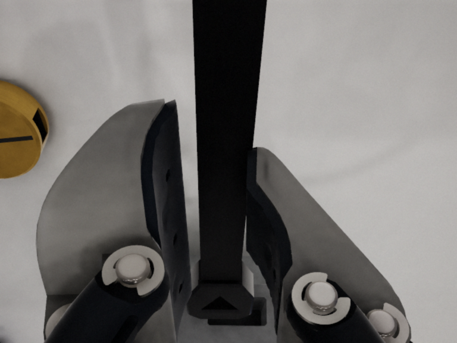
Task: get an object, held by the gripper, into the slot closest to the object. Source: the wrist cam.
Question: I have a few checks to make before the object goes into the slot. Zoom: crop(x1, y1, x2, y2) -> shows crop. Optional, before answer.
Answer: crop(110, 113, 340, 343)
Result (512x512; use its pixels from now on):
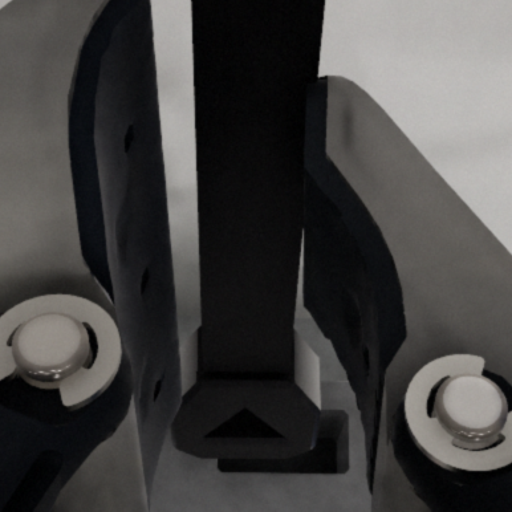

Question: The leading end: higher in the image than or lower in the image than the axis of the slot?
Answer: Lower

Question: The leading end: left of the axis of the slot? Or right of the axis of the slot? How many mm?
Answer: 7.3 mm left

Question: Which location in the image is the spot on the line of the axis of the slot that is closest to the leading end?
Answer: (289, 411)

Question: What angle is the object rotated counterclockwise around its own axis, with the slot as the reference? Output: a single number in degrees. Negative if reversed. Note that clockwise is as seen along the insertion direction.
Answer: 1

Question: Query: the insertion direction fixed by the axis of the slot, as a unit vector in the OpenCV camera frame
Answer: [-0.03, 0.43, 0.90]

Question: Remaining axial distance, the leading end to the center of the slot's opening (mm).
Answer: Hard to tell when looking along the axis: about 13 to 36 mm. A look from the side would settle it.

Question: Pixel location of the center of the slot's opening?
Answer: (283, 440)

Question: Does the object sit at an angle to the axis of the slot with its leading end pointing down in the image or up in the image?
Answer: Down

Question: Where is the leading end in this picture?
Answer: (243, 430)

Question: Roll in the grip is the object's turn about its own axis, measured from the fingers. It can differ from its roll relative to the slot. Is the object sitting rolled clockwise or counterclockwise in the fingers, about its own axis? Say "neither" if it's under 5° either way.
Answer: neither

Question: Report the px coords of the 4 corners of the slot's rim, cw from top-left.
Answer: (218, 407), (348, 409), (349, 474), (216, 471)

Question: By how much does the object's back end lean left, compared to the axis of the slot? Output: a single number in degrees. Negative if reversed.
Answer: 0

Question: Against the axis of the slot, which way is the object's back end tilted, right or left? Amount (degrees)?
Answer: 0°

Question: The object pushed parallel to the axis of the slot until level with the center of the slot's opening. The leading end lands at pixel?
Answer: (241, 457)

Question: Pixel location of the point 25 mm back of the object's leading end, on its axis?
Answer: (245, 358)
